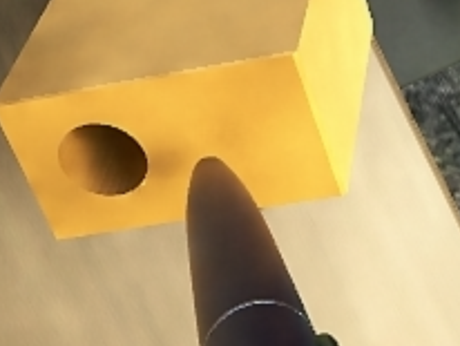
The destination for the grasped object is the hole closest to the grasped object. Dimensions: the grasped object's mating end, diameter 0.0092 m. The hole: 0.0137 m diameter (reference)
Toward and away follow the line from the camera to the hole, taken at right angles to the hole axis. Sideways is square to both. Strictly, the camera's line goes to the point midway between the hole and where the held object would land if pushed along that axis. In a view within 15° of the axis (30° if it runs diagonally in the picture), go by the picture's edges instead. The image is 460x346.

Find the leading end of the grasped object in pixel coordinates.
(210, 174)
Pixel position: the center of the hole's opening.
(102, 160)
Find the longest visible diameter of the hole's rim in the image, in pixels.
92 px
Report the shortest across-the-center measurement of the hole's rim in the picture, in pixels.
69 px
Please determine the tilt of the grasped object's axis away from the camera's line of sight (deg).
14°
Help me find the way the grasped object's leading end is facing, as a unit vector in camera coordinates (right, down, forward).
[-0.20, -0.09, 0.98]
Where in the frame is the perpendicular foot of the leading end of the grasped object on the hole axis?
(89, 192)
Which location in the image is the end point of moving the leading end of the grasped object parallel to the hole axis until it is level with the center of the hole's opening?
(219, 142)
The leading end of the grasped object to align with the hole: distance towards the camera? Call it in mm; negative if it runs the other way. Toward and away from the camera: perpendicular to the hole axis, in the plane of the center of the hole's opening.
-10.5
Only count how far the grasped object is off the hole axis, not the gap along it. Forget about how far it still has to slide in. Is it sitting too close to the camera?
Yes
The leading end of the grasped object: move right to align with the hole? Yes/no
no
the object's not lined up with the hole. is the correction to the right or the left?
to the left
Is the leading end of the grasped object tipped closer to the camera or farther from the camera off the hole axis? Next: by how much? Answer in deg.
farther, 29°
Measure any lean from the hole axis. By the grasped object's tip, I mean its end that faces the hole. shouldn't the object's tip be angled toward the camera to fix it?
yes
